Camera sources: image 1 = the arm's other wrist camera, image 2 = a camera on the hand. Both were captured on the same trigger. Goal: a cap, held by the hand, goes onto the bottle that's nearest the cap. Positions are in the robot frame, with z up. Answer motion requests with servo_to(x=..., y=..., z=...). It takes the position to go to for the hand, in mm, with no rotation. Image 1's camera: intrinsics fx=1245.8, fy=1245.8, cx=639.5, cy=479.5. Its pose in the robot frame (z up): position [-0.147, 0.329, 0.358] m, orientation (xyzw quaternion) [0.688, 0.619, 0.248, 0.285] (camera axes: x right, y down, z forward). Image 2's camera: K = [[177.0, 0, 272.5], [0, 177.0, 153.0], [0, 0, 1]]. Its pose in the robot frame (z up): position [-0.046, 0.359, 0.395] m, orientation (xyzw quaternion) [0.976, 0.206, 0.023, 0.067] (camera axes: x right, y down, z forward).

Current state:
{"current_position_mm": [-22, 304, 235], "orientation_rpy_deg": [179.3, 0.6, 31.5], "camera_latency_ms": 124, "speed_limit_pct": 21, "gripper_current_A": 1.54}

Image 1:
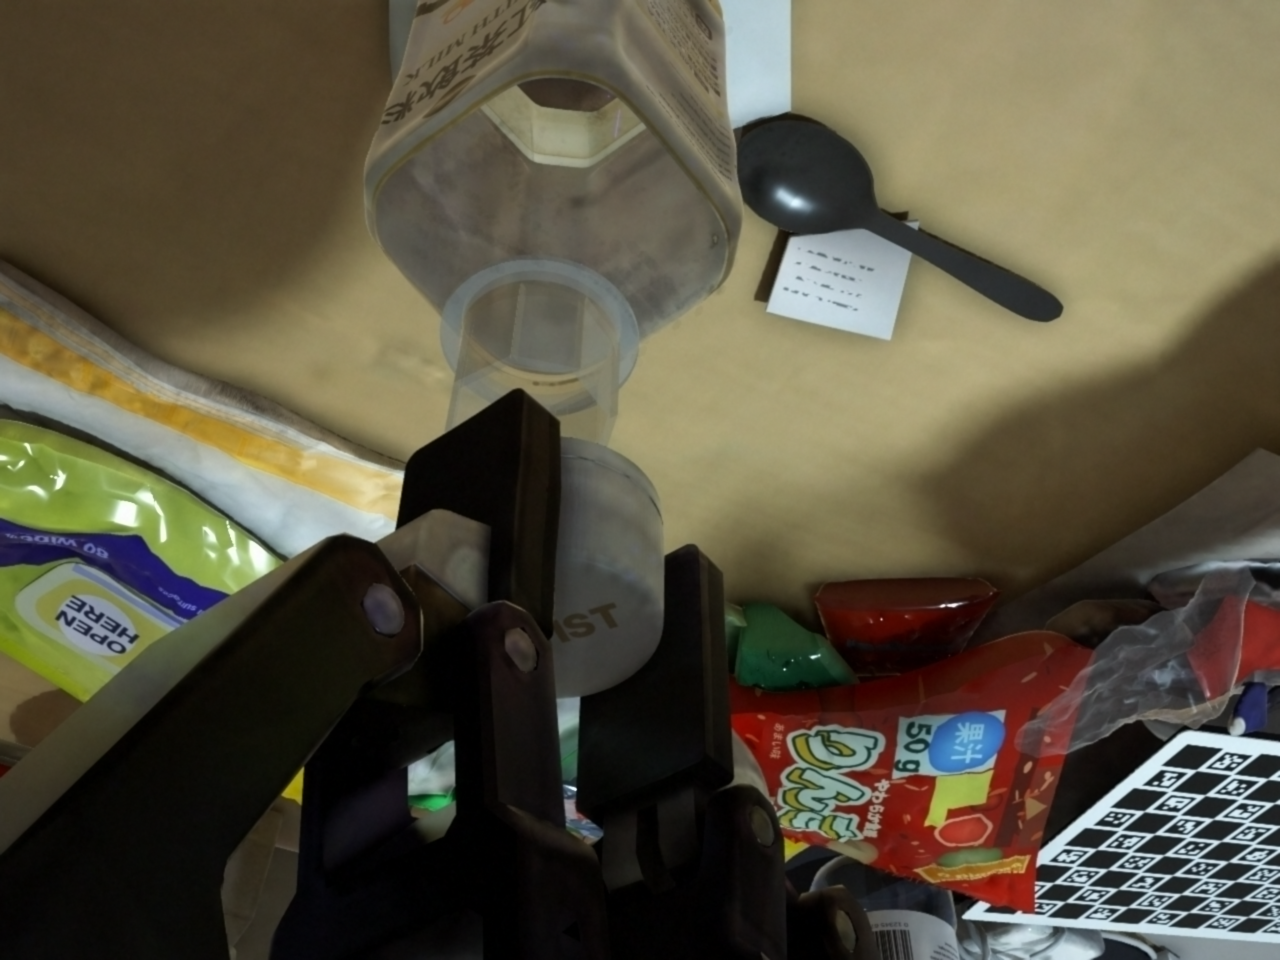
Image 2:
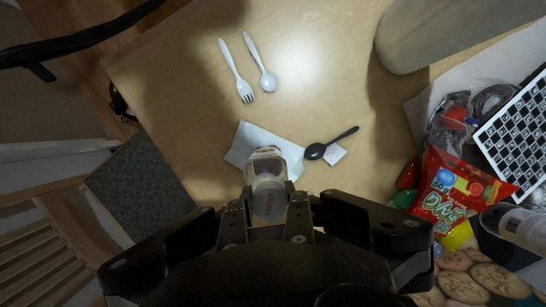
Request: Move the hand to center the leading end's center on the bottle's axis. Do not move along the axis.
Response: servo_to(x=-26, y=300, z=235)
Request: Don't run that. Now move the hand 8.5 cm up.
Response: servo_to(x=-22, y=304, z=320)
